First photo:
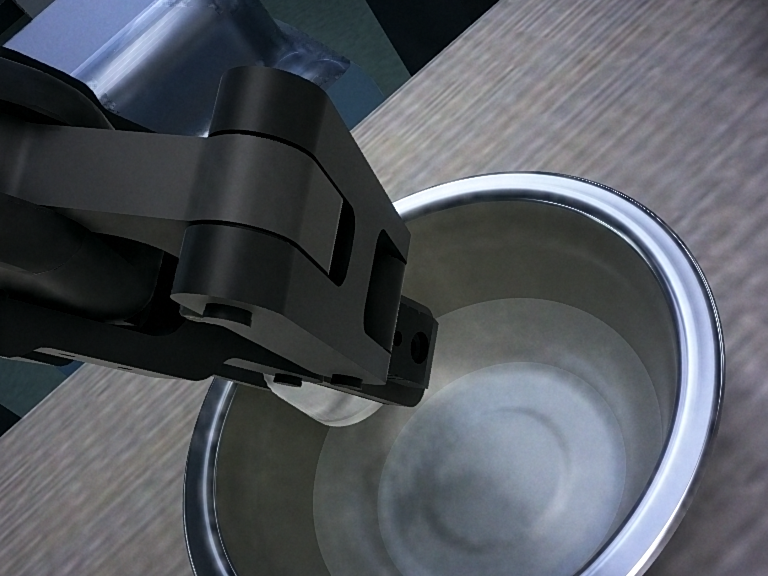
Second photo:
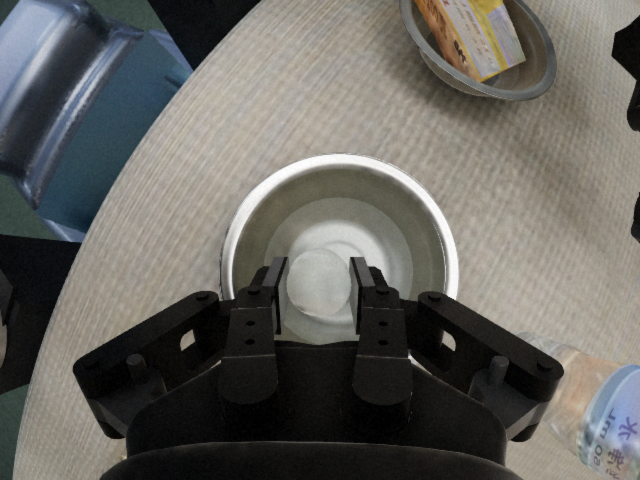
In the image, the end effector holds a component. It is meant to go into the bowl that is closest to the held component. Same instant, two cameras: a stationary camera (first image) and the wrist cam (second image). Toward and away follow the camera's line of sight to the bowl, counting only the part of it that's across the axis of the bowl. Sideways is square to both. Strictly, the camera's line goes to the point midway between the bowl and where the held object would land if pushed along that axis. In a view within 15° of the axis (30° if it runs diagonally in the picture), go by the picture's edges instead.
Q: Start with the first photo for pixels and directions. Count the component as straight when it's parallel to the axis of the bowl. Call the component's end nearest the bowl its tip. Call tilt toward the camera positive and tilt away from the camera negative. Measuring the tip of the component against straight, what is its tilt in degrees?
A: -5°
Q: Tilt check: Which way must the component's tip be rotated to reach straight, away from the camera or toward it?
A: The tip must be rotated 5° toward the camera.
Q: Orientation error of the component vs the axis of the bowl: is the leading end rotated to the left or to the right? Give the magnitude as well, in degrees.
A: Right, 9 degrees
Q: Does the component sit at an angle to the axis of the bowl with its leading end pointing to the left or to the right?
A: Right
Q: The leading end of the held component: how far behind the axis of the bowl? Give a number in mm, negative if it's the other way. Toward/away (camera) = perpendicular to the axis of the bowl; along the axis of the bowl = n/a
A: 9.6
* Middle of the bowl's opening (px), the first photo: (416, 386)
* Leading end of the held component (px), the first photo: (351, 363)
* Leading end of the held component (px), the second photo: (319, 278)
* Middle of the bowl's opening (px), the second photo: (342, 275)
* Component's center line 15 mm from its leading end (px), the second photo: (318, 285)
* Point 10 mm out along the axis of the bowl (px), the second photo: (343, 276)
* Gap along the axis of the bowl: 10.4 mm
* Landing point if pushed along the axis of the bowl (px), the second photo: (319, 277)
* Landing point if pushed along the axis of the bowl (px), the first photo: (373, 386)
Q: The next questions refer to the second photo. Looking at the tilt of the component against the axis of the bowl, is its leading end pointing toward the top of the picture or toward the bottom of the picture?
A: Up
